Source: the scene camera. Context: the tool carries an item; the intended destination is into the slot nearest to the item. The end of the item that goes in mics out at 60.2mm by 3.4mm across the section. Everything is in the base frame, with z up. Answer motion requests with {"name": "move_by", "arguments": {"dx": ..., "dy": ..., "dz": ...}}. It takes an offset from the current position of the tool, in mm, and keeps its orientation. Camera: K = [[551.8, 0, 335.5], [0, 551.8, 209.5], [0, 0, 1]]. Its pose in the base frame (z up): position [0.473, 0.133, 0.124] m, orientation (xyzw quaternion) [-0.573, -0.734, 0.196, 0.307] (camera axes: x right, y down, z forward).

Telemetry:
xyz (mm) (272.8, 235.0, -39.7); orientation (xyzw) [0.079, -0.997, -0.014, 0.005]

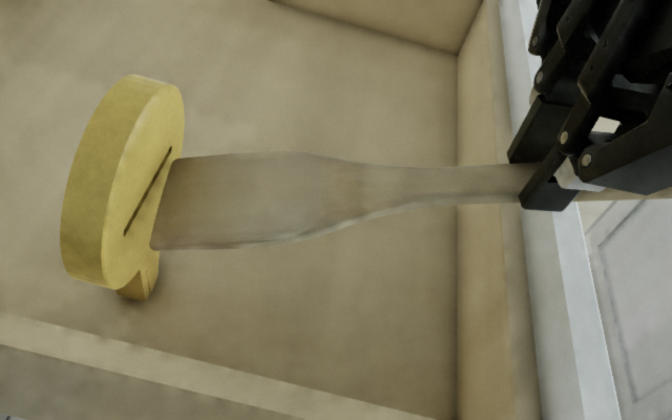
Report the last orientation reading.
[0.079, -0.997, -0.014, 0.005]
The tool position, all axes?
(272.8, 235.0, -39.7)
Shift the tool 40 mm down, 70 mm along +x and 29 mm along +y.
{"name": "move_by", "arguments": {"dx": 70.0, "dy": 29.0, "dz": -40.0}}
